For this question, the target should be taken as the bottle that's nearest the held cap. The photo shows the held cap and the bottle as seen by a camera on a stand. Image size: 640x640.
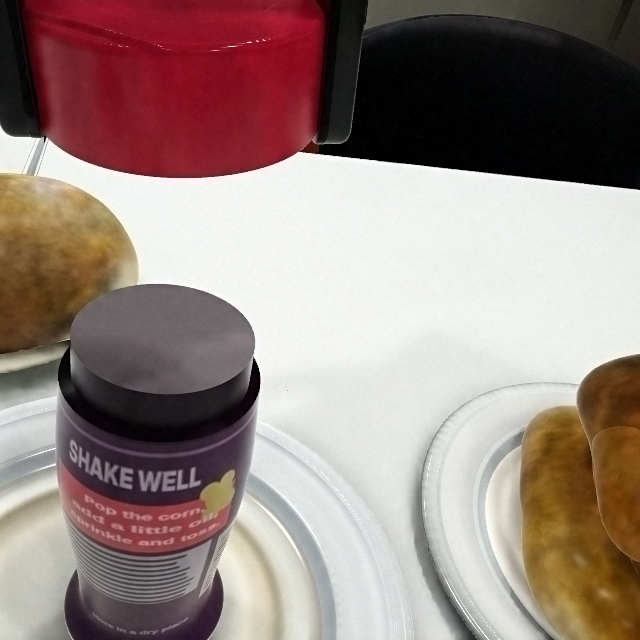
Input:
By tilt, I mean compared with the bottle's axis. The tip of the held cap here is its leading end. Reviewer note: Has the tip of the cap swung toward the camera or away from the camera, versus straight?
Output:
The tip has swung 3° away from the camera.
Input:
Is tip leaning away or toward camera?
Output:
away
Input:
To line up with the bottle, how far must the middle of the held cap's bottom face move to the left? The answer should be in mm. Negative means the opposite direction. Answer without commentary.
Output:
0.5
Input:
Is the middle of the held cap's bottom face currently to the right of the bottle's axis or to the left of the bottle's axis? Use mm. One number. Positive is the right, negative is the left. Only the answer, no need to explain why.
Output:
0.5
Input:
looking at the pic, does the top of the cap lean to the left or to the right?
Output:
left
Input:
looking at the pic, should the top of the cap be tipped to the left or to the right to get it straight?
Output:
right
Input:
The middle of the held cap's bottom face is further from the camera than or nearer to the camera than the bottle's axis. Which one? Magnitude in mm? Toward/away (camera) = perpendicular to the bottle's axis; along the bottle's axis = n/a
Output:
5.6 mm nearer
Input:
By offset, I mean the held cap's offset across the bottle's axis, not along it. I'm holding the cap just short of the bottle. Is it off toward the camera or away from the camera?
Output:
It's off toward the camera.
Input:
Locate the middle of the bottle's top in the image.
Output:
(165, 333)
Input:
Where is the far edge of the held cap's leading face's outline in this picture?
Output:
(186, 66)
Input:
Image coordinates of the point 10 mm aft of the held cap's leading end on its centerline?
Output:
(181, 59)
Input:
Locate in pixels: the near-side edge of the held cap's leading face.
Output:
(180, 179)
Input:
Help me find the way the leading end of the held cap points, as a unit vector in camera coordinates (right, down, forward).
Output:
[-0.08, 0.77, 0.63]
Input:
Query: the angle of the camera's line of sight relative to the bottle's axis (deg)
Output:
53
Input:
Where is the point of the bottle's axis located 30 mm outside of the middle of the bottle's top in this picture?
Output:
(173, 218)
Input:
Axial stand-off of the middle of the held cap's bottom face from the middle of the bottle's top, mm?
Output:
54.5 mm
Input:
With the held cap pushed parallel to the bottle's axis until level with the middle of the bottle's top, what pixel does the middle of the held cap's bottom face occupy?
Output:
(166, 348)
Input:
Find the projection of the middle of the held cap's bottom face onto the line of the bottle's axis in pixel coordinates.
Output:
(181, 103)
